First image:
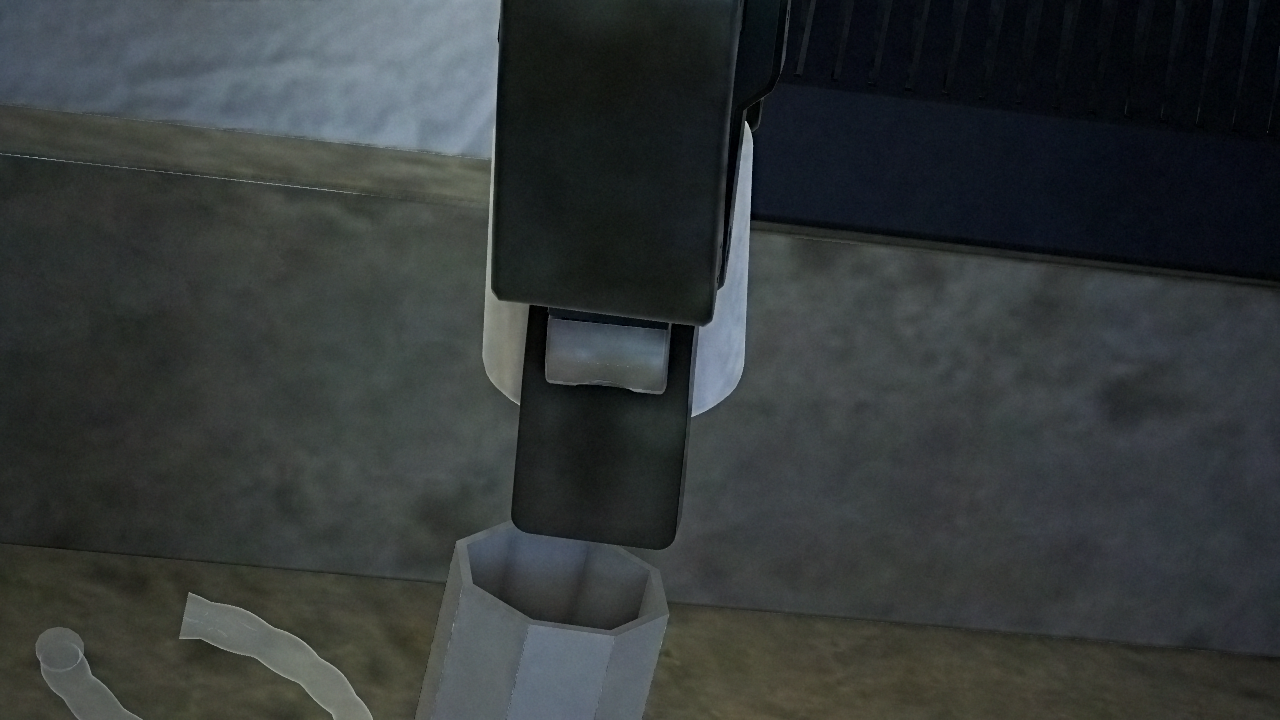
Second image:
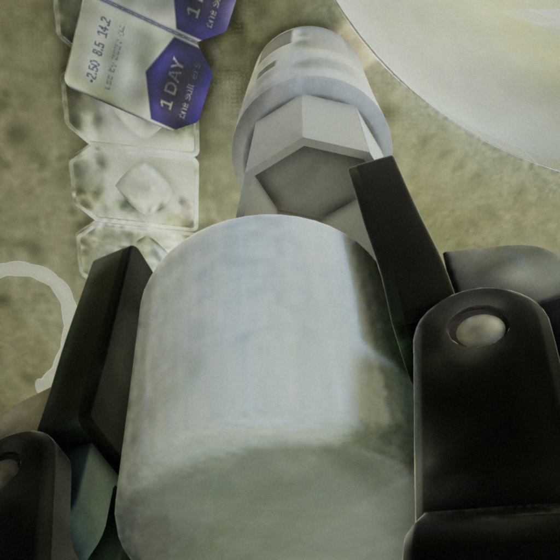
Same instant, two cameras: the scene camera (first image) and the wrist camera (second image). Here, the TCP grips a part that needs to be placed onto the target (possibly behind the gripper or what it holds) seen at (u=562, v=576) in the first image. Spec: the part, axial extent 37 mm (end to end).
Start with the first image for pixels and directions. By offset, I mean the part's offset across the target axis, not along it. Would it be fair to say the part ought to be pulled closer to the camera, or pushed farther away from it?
pulled

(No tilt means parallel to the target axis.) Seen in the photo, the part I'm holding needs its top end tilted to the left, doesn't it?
No
